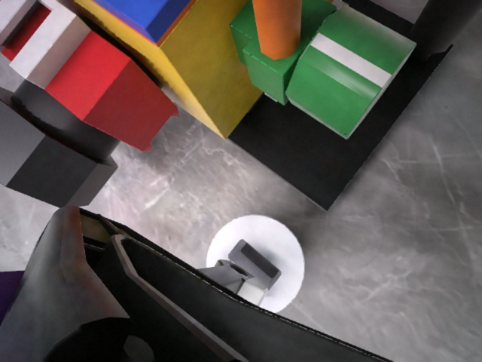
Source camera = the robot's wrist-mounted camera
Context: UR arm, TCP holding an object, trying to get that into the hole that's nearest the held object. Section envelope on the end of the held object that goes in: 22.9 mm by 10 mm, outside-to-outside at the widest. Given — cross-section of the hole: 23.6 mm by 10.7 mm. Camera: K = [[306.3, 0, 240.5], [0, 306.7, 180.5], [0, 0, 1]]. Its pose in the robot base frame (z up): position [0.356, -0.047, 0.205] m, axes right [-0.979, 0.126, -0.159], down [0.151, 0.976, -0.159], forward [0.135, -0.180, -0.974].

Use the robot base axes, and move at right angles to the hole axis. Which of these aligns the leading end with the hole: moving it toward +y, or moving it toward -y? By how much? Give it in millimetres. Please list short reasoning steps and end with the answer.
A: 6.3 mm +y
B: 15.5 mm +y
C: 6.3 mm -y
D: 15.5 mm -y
Move to the right ≈ 4.9 mm, along [-0.99, 0.13, 0.00]
Move toward the bottom of the picture ≈ -7.0 mm, along [0.13, 0.99, 0.00]
y: 4.9 × 0.13 + -7.0 × 0.99 = -6.3 mm
Answer: C

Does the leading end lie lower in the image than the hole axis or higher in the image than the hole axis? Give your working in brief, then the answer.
Leading end at (241, 282), hole at (254, 264)
Gap along the axis ≈ 4.2 mm
Pushed straight in, it lands at (243, 280)
Its miss has a component of 16.3 px toward the bottom of the picture
Scale that way ≈ 2.34 px/mm
Offset = 16.3 / 2.34 = 7.0 mm
Answer: Lower

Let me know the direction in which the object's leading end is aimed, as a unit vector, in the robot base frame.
[-0.07, 0.08, -0.99]

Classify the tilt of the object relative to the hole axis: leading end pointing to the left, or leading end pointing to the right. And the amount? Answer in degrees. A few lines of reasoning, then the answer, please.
Leading end at (241, 282)
10 mm back along its center line: (236, 284)
If it were straight, that would be at (238, 286)
The difference has a component of 2.0 px to the left
At about 2.48 px/mm, that's 2.0 / 2.48 = 0.8 mm
Its tail end leans asin(0.8 / 10) = 5° that way, so its leading end points to the right
Answer: Right, 5°

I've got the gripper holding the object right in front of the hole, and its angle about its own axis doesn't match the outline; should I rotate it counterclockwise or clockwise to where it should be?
Rotate it 9° clockwise.

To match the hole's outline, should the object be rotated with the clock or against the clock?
with

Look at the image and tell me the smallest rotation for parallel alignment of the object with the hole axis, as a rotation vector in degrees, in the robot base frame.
[-4, -4, 0]

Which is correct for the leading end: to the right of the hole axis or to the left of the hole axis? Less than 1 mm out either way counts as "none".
Left

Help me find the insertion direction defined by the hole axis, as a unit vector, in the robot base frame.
[0.00, 0.00, -1.00]

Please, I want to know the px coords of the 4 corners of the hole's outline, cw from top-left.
(241, 237), (282, 272), (267, 292), (226, 256)

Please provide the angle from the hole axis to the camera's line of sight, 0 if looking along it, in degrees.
9°

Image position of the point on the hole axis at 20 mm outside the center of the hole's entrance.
(248, 270)

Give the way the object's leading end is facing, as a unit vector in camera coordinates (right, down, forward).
[0.24, 0.22, 0.95]

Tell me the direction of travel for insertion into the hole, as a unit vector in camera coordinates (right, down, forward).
[0.16, 0.16, 0.97]
